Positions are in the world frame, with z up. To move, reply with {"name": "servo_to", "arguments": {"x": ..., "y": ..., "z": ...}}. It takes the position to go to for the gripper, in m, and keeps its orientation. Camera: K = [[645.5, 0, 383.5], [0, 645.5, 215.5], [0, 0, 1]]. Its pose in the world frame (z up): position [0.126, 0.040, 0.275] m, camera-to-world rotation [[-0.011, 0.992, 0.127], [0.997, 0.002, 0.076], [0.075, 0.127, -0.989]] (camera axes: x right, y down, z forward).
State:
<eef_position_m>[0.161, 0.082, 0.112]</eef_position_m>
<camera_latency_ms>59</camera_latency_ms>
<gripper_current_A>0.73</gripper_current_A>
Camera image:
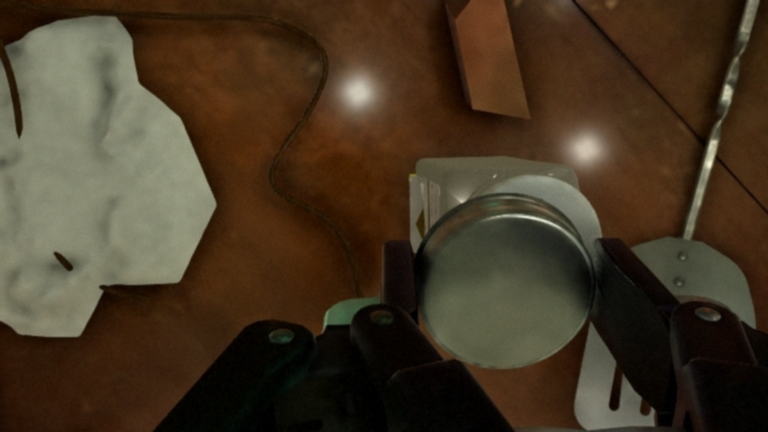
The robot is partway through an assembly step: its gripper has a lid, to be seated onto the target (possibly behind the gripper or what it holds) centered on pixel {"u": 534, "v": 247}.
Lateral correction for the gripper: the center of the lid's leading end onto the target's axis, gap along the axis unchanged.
{"name": "servo_to", "arguments": {"x": 0.156, "y": 0.094, "z": 0.112}}

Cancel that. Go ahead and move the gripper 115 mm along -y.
{"name": "servo_to", "arguments": {"x": 0.161, "y": -0.033, "z": 0.112}}

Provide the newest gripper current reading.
0.73 A
